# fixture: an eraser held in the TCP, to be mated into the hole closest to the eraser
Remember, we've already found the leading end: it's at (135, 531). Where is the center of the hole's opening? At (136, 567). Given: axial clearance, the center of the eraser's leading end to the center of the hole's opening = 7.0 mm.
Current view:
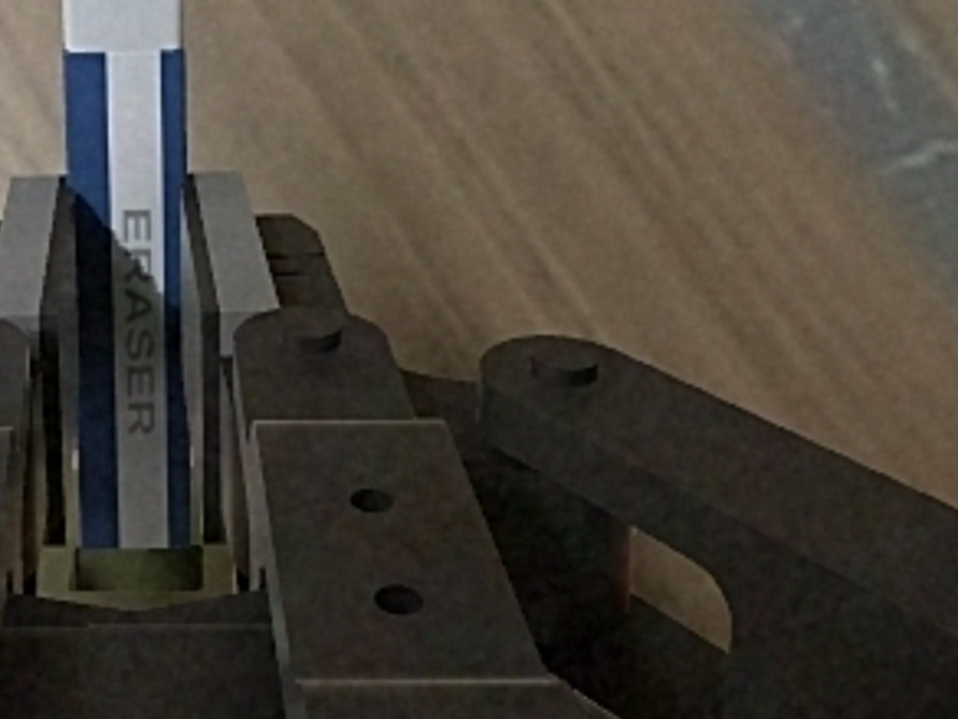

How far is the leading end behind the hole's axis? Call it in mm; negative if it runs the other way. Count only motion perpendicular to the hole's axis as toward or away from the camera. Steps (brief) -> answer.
Leading end at (135, 531), hole at (136, 567)
Gap along the axis ≈ 7.0 mm
Pushed straight in, it lands at (137, 589)
Its miss has a component of 21.4 px toward the viewer
Scale that way ≈ 4.49 px/mm
Offset = 21.4 / 4.49 = 4.8 mm
So: -4.8
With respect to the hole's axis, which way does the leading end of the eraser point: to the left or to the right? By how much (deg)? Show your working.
Leading end at (135, 531)
50 mm back along its center line: (125, 114)
If it were straight, that would be at (116, 99)
The difference has a component of 8.1 px to the right
At about 9.42 px/mm, that's 8.1 / 9.42 = 0.9 mm
Its back end leans asin(0.9 / 50) = 1° that way, so its leading end points to the left
So: 1° left
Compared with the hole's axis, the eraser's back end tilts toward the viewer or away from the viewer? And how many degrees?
7° toward
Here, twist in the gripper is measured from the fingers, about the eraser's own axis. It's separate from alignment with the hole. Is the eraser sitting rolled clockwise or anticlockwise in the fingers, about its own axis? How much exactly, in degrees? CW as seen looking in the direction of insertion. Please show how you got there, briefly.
Across its leading end, its midline runs from (80, 533) to (189, 530)
Square in the fingers, that would run from (80, 532) to (189, 530)
So it's rolled about 1° anticlockwise
So: 1° anticlockwise
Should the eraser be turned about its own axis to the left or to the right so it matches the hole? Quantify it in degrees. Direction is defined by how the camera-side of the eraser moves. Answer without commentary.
3° left
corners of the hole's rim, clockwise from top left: (74, 546), (202, 544), (202, 590), (67, 591)
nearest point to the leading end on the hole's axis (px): (134, 511)
